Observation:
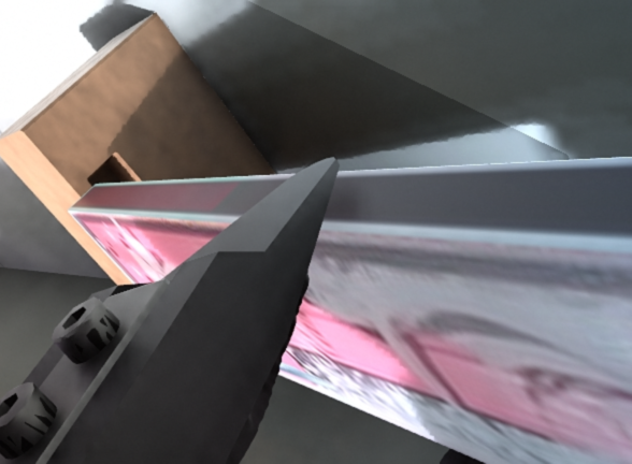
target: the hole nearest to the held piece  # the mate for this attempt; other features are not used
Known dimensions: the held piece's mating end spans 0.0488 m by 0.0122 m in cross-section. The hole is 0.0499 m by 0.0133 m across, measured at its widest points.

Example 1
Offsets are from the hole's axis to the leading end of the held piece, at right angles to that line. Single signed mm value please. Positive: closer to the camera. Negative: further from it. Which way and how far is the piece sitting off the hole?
8.9
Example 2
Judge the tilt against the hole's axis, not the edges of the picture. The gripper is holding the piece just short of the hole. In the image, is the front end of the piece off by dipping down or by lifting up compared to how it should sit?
up
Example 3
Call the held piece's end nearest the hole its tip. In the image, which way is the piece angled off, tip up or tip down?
Tip up
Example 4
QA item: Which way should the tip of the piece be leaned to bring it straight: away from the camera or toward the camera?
The tip should be leaned 5° toward the camera.
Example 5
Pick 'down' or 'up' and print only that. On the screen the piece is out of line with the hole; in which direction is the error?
down
